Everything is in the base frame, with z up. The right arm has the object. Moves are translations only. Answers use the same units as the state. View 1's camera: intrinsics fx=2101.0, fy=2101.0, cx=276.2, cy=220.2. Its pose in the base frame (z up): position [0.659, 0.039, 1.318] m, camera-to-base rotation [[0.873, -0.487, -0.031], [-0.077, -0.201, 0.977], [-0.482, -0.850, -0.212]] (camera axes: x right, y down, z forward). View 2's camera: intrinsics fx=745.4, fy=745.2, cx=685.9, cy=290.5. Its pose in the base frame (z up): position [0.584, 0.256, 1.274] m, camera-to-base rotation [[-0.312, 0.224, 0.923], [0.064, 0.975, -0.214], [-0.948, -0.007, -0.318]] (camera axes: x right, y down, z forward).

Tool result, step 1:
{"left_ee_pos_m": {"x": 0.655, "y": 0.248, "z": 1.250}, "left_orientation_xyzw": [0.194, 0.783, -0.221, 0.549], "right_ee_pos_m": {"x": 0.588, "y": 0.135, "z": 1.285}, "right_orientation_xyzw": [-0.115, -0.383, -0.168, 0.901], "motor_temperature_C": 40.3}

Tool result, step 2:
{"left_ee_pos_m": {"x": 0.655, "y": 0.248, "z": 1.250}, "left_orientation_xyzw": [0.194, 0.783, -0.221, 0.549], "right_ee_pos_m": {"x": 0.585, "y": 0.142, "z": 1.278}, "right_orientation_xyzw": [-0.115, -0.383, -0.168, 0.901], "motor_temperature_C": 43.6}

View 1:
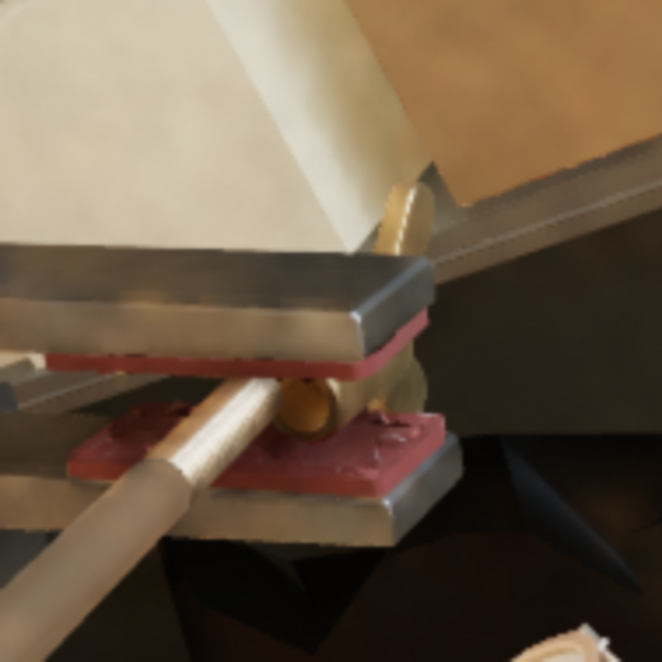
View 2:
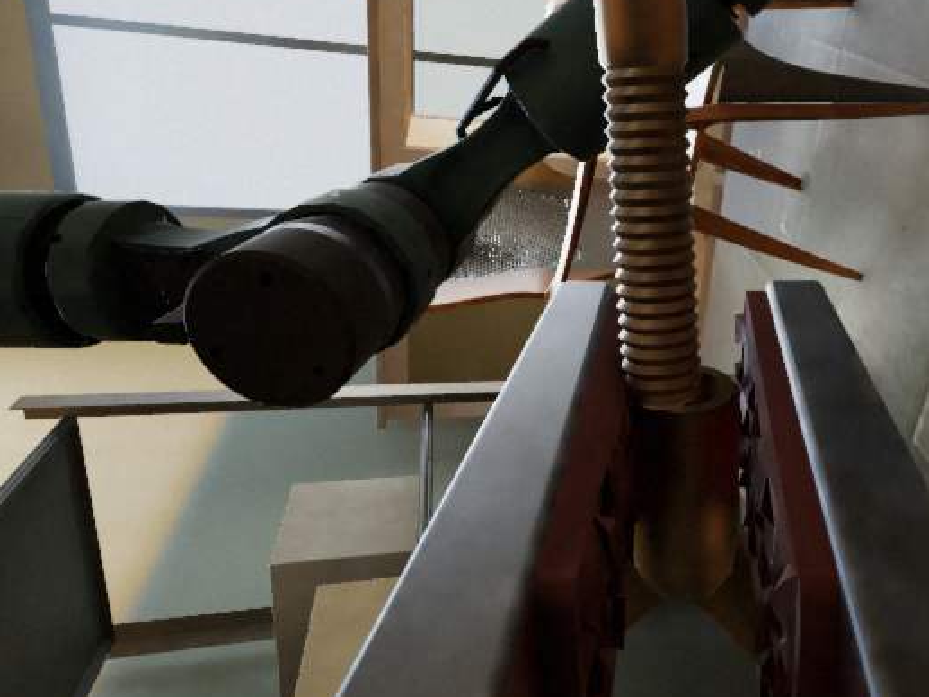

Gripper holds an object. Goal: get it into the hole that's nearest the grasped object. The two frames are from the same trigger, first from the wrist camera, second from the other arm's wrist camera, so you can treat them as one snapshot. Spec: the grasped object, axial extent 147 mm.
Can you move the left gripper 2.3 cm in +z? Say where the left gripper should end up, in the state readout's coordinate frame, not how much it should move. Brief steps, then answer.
Now at {"x": 0.655, "y": 0.248, "z": 1.250}
Move by {"x": 0.000, "y": 0.000, "z": 0.023}
x: 0.655 + 0.000 = 0.655
y: 0.248 + 0.000 = 0.248
z: 1.250 + 0.023 = 1.273
Answer: {"x": 0.655, "y": 0.248, "z": 1.273}

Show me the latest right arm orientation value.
[-0.115, -0.383, -0.168, 0.901]

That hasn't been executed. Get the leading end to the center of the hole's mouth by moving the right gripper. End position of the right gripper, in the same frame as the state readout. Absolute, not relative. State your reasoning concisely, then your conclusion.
Now at {"x": 0.585, "y": 0.142, "z": 1.278}
Move by {"x": 0.004, "y": -0.001, "z": -0.003}
x: 0.585 + 0.004 = 0.589
y: 0.142 - 0.001 = 0.141
z: 1.278 - 0.003 = 1.275
Answer: {"x": 0.589, "y": 0.141, "z": 1.275}

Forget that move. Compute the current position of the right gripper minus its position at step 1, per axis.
{"x": -0.003, "y": 0.007, "z": -0.007}
